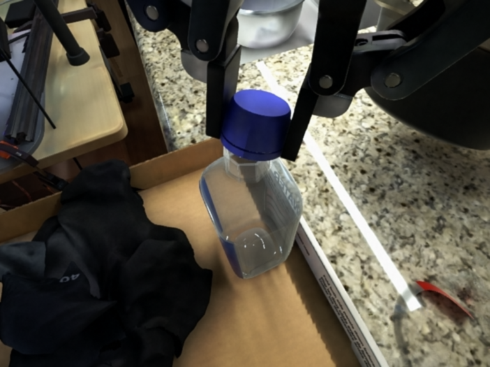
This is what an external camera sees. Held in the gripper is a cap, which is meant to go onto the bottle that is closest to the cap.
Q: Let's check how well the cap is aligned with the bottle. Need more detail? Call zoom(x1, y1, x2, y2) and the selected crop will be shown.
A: zoom(180, 80, 310, 210)
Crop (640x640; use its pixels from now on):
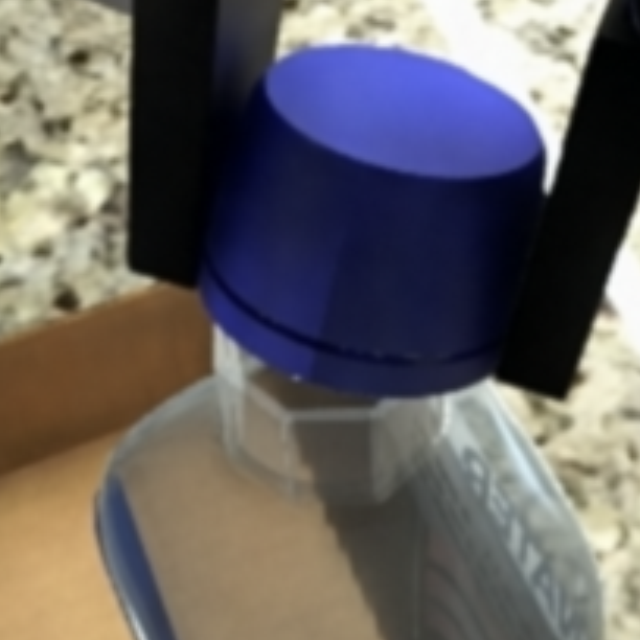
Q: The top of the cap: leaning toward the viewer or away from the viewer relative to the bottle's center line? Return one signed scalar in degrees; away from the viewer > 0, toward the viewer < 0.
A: 18
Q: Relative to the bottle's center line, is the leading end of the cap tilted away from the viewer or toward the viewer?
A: Toward
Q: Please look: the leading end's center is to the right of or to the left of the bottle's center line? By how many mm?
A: 2.9 mm right
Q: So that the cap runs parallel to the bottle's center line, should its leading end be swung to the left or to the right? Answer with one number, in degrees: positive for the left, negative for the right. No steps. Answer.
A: -14
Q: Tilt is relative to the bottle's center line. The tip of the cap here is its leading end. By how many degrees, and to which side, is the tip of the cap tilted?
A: 14° to the left
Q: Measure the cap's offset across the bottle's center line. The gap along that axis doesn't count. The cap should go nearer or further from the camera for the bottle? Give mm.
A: Further, 4.9 mm.
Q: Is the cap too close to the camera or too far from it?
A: Too close
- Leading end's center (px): (356, 308)
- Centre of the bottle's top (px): (328, 324)
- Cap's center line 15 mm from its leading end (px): (390, 172)
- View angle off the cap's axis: 58°
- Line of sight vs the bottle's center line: 38°
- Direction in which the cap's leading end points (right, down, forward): [-0.19, 0.74, 0.65]
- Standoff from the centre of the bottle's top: 8.6 mm
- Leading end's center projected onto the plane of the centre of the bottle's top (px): (358, 360)
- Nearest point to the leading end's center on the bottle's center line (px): (325, 271)
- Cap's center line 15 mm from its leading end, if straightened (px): (352, 203)
